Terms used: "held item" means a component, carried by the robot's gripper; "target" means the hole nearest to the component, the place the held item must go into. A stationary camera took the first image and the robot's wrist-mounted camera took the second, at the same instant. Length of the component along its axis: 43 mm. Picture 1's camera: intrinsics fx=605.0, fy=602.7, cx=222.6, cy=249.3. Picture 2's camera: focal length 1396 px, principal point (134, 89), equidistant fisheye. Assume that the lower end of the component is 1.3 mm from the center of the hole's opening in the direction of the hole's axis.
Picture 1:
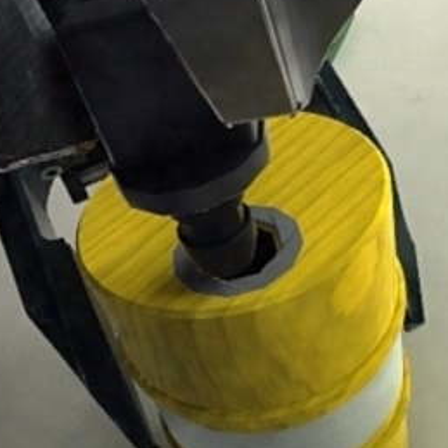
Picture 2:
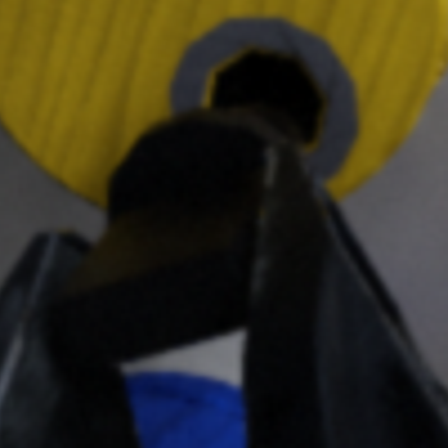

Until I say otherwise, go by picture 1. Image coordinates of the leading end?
(225, 257)

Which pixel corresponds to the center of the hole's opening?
(236, 247)

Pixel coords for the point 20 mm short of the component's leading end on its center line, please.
(191, 158)

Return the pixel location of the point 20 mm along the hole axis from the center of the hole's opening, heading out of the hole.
(206, 149)

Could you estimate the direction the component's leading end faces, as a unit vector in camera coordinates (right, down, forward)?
[0.24, 0.70, 0.67]

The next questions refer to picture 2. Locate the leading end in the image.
(262, 143)

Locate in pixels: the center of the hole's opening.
(263, 109)

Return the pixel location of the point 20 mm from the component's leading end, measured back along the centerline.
(218, 213)

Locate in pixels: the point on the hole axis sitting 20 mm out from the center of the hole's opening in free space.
(218, 171)

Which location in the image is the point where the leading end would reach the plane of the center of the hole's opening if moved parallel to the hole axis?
(264, 139)

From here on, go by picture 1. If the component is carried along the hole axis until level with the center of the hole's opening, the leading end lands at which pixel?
(227, 262)

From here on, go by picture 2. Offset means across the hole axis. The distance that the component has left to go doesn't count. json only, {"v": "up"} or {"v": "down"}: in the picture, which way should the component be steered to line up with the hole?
{"v": "up"}

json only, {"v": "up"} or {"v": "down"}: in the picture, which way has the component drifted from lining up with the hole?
{"v": "down"}

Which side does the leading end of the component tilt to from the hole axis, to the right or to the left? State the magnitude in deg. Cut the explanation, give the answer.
0°

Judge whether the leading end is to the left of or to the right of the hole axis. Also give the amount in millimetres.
0.3 mm right
